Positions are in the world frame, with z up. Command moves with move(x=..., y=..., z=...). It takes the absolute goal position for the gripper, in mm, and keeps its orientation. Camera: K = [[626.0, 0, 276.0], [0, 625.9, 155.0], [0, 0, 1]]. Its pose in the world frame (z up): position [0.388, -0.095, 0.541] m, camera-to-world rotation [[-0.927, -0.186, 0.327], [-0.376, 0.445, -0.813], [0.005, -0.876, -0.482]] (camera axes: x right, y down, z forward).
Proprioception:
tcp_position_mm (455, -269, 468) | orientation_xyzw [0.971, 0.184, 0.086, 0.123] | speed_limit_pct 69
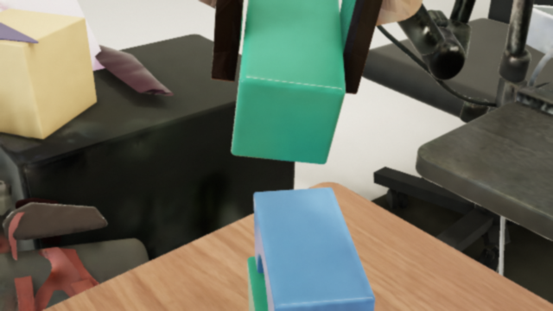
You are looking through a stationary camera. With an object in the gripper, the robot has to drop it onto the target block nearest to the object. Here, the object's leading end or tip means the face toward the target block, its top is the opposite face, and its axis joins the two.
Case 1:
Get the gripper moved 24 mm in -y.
move(x=455, y=-293, z=468)

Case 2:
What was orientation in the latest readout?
[0.971, 0.184, 0.086, 0.123]
